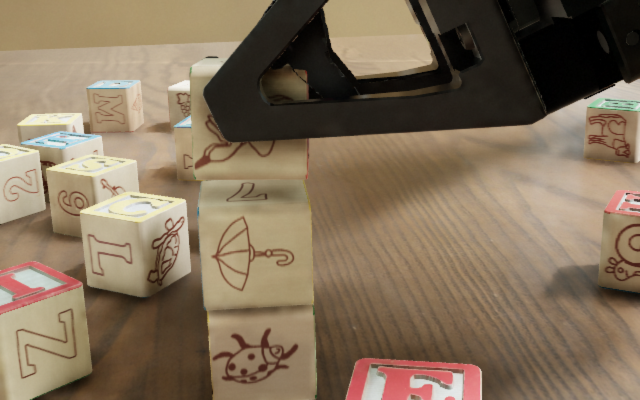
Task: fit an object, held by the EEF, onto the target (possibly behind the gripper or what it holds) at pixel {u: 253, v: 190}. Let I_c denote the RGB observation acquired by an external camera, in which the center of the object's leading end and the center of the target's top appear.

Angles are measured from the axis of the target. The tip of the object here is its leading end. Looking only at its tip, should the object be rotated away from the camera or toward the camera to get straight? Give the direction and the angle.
Away from the camera, 3.6°
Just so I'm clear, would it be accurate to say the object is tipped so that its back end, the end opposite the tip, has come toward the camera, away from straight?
No
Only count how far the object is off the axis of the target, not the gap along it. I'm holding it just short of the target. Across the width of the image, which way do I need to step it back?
To the left.
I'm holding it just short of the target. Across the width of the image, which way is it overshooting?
To the right.
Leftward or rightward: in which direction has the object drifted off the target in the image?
Rightward
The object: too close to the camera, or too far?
Too close
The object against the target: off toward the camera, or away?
toward the camera
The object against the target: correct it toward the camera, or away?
away
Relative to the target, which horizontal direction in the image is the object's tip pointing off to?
Left
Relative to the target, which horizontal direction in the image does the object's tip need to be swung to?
Right
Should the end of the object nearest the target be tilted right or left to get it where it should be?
right
